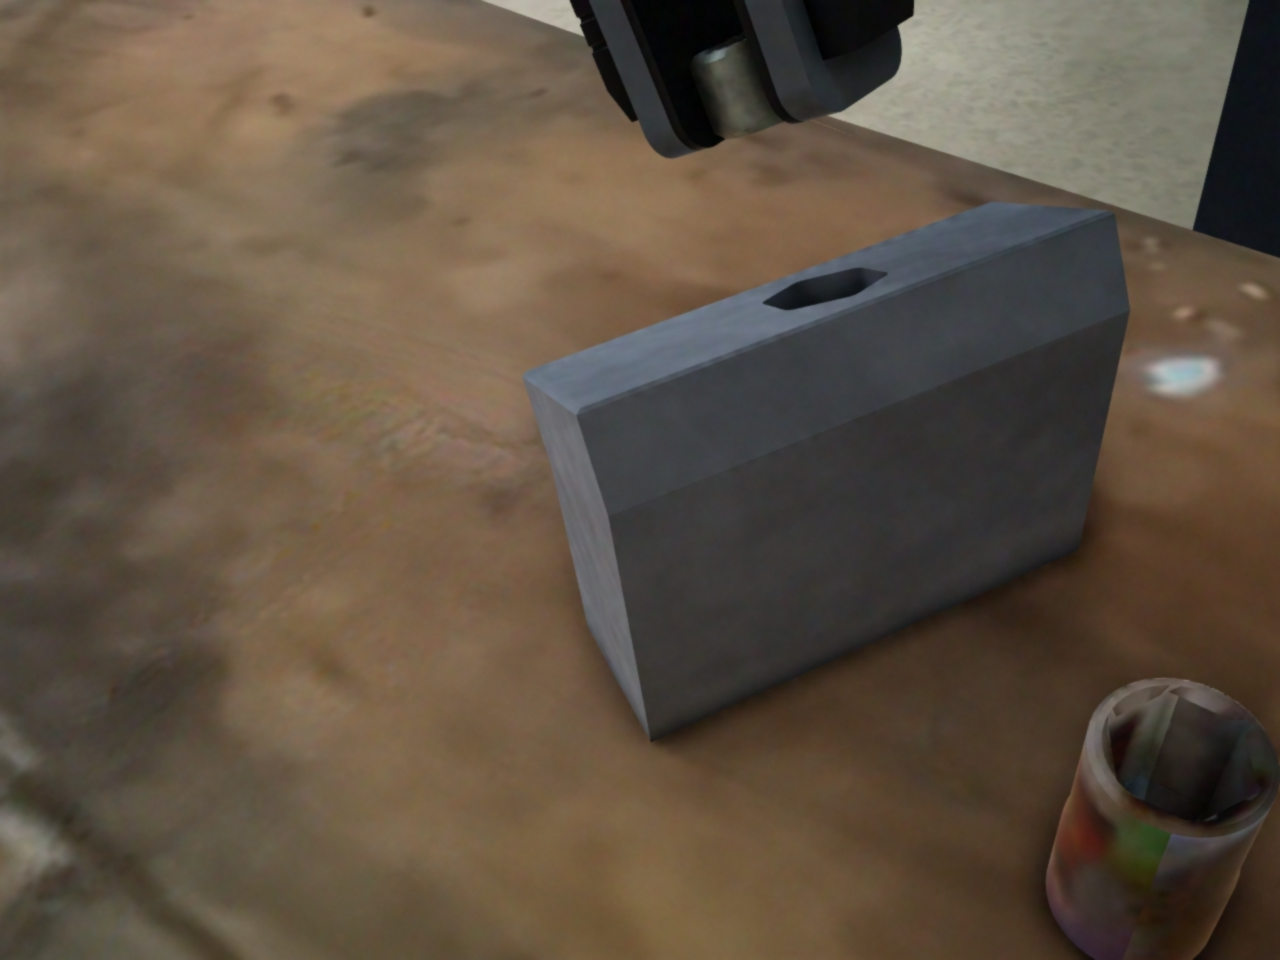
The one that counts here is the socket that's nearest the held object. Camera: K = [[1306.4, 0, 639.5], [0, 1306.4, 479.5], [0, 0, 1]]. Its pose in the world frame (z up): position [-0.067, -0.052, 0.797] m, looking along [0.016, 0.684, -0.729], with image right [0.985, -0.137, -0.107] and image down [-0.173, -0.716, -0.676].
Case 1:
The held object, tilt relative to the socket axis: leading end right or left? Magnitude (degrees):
Right, 6 degrees
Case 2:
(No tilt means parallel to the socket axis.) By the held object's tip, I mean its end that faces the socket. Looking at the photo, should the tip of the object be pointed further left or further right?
It should be pointed further left.
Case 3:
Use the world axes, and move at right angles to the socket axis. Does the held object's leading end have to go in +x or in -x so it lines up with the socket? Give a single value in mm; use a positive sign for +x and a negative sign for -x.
1.1
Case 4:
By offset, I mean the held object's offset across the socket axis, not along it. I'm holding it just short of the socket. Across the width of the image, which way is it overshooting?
To the left.
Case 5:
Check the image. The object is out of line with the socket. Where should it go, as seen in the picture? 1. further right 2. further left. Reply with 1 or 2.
1
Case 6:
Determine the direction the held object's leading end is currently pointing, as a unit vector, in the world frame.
[0.23, -0.44, -0.87]
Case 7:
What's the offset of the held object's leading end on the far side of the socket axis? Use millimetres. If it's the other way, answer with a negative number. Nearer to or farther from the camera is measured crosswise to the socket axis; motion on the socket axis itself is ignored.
-1.3
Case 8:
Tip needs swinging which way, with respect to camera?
Toward the camera.
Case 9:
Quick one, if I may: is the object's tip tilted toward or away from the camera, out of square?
Away
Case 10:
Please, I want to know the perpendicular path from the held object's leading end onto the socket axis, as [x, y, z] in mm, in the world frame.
[1.1, 1.1, -0.4]
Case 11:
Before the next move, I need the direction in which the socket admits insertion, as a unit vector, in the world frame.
[0.12, -0.46, -0.88]
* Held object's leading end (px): (775, 116)
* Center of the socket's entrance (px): (824, 288)
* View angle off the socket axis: 77 degrees
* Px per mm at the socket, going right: 7.3
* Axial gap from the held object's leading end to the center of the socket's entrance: 24.3 mm
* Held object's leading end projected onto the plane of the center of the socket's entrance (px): (818, 292)
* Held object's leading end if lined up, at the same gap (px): (782, 113)
